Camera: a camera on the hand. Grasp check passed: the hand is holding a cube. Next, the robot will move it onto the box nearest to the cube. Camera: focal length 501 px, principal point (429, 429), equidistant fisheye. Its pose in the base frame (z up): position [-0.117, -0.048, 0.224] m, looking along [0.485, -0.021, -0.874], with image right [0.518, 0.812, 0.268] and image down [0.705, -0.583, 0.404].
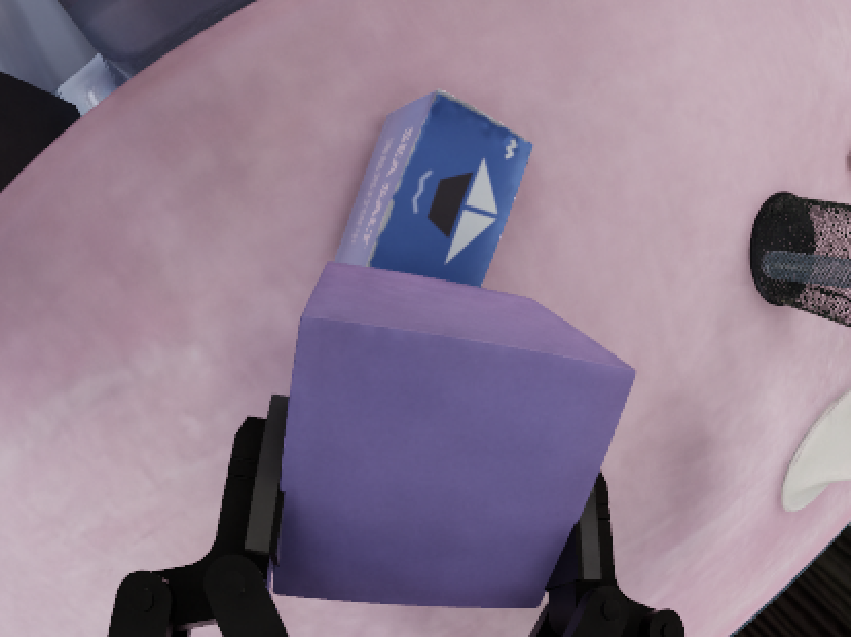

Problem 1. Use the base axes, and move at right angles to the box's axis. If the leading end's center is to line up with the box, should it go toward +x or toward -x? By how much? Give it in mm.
+x, 2 mm
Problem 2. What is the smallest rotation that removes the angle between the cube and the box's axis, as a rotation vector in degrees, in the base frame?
[-8, 3, 0]
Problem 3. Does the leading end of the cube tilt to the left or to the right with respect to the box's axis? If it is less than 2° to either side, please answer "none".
right
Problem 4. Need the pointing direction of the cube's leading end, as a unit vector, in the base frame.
[0.04, 0.14, -0.99]
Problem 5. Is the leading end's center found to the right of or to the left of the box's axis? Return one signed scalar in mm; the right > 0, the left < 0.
1
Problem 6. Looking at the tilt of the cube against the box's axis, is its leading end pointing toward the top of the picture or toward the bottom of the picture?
up
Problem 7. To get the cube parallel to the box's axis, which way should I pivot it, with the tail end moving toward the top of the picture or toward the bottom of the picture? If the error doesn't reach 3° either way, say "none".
none
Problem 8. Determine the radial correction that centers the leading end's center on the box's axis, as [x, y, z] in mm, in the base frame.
[2.1, -2.1, 0.0]
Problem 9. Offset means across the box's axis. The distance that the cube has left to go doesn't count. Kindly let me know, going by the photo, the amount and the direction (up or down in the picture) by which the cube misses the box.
Up, 3 mm
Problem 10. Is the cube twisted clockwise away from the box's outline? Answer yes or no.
No
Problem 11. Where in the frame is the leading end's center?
(409, 378)
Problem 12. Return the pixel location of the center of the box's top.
(392, 364)
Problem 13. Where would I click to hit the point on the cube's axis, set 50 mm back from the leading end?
(428, 450)
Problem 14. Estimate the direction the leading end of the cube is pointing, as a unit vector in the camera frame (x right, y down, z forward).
[-0.13, -0.45, 0.88]
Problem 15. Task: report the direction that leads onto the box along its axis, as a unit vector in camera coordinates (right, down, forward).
[-0.27, -0.40, 0.87]
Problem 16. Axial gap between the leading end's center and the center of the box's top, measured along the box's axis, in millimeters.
25 mm
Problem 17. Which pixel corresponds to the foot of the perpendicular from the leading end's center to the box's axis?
(408, 386)
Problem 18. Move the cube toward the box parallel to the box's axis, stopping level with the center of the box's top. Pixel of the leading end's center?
(394, 357)
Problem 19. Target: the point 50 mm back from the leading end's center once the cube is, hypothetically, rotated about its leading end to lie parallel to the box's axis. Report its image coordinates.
(457, 441)
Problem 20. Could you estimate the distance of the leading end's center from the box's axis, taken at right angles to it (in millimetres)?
3 mm
